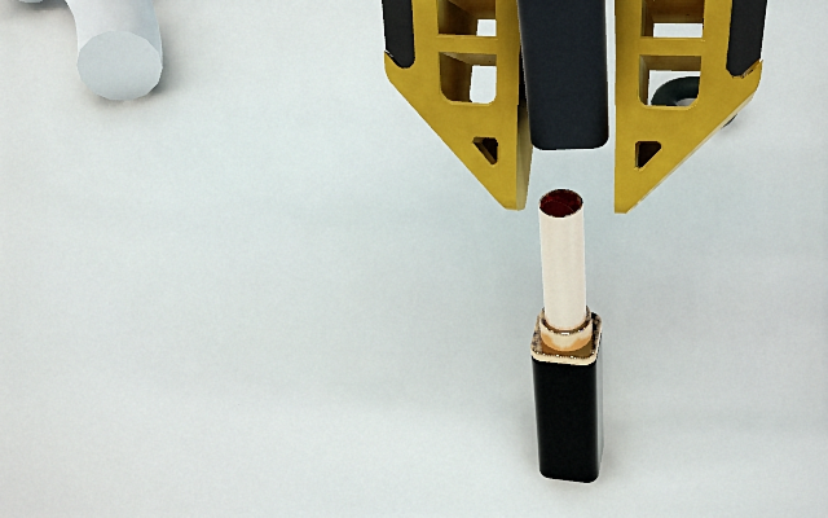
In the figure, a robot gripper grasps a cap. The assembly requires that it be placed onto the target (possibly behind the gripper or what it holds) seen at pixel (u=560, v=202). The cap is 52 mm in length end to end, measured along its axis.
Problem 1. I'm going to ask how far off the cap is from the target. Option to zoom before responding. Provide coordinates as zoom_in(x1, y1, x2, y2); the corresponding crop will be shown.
zoom_in(410, 0, 790, 380)
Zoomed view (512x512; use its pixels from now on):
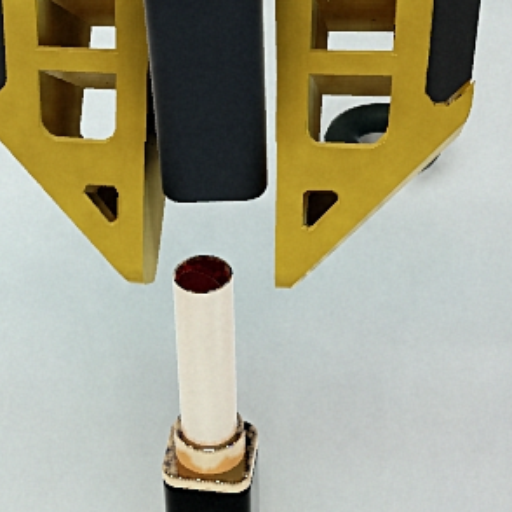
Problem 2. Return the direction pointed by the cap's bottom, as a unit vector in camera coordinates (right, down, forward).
[0.14, 0.60, 0.79]
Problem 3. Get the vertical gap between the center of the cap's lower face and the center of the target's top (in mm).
23.4 mm
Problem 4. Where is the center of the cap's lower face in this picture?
(214, 162)
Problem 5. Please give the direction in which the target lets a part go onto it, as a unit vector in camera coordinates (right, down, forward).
[0.11, 0.73, 0.68]
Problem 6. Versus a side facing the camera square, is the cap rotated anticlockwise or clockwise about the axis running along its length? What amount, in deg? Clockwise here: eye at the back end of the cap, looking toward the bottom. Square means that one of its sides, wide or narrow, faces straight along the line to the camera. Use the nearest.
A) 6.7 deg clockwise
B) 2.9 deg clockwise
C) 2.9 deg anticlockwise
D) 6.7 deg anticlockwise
B
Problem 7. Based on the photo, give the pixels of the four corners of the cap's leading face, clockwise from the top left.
(163, 127), (266, 122), (268, 200), (161, 203)
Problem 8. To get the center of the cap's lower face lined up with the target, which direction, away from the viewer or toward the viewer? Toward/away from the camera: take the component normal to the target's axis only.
away
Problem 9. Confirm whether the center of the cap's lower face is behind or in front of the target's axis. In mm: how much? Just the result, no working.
in front, 3.3 mm
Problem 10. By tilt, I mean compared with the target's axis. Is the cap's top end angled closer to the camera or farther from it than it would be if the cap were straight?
It's angled closer to the camera.
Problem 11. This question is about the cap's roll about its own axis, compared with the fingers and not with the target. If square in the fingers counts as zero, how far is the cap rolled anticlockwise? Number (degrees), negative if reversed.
6.4
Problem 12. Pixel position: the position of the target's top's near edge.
(203, 294)
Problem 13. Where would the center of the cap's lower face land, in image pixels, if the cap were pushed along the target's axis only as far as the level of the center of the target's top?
(219, 287)
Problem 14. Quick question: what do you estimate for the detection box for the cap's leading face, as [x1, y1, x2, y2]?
[161, 122, 268, 203]
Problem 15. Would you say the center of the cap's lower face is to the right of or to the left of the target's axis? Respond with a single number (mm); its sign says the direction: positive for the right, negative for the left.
2.4
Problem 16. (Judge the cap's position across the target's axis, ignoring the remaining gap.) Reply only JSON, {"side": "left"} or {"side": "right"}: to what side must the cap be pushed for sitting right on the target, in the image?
{"side": "left"}
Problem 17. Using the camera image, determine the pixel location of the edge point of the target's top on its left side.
(172, 275)
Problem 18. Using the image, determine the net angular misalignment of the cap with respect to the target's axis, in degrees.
9.9 deg
